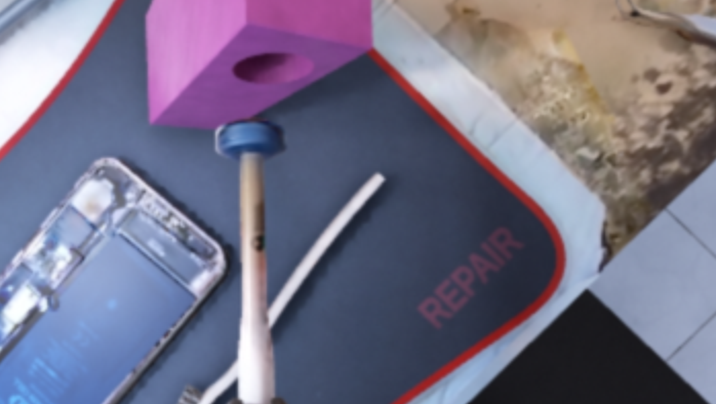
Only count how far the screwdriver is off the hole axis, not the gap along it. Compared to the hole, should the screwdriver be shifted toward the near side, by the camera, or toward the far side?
Toward the far side, 4 mm.
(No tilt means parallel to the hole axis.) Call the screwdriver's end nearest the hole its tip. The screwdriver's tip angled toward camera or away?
away
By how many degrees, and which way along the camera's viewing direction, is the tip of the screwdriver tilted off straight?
7° away from the camera
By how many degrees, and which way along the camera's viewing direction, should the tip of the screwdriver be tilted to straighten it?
7° toward the camera
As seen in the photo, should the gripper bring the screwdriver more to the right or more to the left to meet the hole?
It should bring it more to the right.
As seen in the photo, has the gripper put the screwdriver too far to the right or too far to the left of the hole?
It has put it too far to the left.
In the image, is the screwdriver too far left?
Yes
